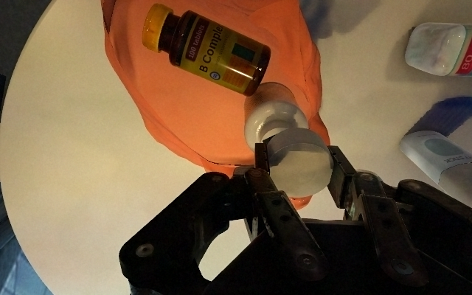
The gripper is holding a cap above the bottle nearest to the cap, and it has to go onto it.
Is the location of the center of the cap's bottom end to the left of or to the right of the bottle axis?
Right
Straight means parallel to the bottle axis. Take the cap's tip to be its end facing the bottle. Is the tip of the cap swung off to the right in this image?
Yes.
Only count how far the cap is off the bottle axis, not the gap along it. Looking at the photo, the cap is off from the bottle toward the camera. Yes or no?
Yes
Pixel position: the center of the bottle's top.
x=279, y=145
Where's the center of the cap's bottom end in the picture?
x=295, y=154
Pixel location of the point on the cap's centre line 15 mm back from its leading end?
x=298, y=168
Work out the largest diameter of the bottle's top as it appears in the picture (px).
39 px
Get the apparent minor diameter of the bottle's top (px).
34 px
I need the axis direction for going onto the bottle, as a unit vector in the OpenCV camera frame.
[0.02, -0.47, 0.88]
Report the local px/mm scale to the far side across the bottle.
1.1
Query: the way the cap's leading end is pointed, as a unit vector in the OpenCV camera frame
[0.06, -0.54, 0.84]
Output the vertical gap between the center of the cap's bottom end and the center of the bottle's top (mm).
42 mm
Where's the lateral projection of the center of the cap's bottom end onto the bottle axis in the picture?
x=287, y=175
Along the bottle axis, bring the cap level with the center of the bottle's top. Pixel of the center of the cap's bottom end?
x=285, y=127
